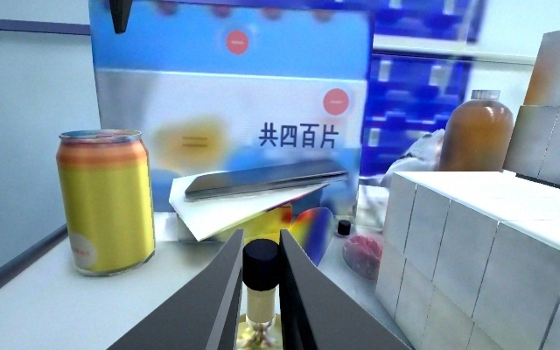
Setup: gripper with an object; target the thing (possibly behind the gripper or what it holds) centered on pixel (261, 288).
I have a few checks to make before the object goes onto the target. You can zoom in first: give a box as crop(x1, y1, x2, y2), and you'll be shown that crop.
crop(210, 210, 310, 310)
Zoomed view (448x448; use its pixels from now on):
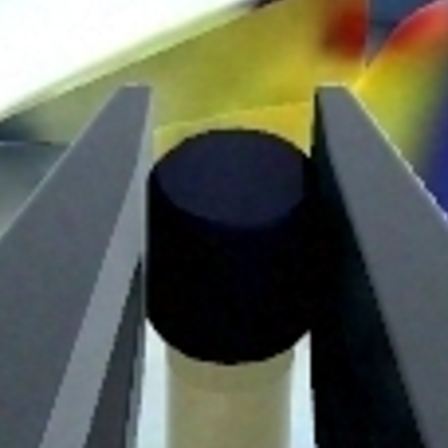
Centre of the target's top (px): (230, 350)
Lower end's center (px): (232, 306)
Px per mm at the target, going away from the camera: 7.2
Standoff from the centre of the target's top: 5 mm
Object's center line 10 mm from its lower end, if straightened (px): (235, 204)
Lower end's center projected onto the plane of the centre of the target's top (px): (231, 355)
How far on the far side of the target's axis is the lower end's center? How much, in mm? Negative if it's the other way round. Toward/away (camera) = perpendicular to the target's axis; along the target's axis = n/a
-1
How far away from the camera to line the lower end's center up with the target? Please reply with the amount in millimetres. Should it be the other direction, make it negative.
1
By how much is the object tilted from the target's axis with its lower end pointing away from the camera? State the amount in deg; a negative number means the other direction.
6
